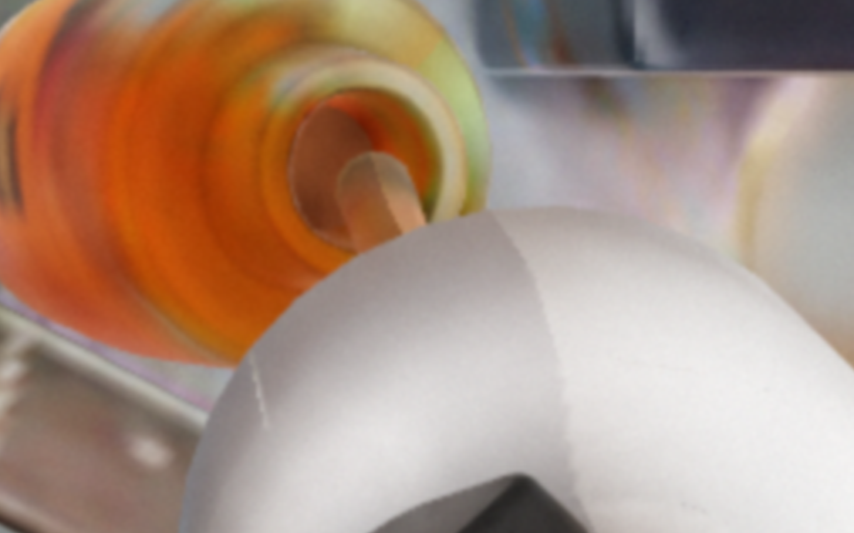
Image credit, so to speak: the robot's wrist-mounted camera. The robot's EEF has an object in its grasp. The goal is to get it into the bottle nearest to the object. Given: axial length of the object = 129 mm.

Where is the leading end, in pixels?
[373, 188]
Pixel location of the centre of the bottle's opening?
[366, 170]
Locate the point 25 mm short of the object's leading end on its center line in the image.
[403, 249]
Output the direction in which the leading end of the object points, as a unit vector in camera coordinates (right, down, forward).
[-0.05, -0.27, 0.96]
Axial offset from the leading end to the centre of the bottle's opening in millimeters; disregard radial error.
7 mm
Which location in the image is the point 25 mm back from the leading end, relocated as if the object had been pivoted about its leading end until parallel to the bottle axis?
[477, 195]
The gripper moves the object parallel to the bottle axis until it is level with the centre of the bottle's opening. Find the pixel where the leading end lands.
[348, 186]
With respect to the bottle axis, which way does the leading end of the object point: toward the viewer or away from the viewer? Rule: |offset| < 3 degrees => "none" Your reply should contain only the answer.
away
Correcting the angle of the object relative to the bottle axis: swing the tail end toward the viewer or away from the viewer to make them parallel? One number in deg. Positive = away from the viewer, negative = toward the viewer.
13
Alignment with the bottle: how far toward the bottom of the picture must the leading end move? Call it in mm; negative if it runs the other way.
-2
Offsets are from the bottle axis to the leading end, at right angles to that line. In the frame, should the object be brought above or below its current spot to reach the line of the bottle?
Above
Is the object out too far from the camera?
No
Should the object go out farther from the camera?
Yes
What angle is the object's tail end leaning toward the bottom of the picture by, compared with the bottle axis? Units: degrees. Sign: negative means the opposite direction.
10
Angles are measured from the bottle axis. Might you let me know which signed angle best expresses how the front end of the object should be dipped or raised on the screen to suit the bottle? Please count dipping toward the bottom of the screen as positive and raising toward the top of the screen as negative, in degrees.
+10°
